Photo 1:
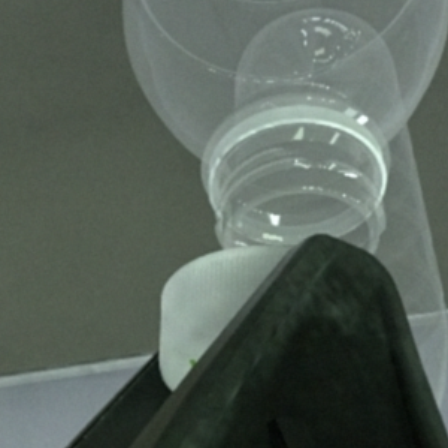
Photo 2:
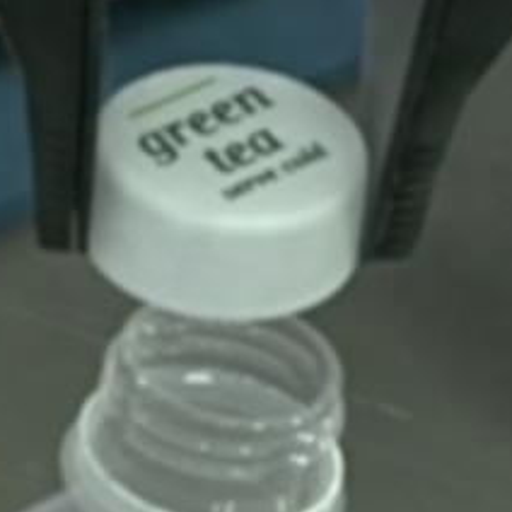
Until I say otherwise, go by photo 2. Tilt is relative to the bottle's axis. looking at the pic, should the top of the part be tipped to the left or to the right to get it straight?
right

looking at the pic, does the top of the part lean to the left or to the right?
left

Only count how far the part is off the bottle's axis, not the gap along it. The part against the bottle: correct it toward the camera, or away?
toward the camera

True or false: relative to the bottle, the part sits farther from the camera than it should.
True

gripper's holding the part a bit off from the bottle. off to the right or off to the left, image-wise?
to the left

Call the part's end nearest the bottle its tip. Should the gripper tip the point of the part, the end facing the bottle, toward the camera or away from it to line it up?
Toward the camera

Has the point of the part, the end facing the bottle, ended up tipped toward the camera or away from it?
Away from it
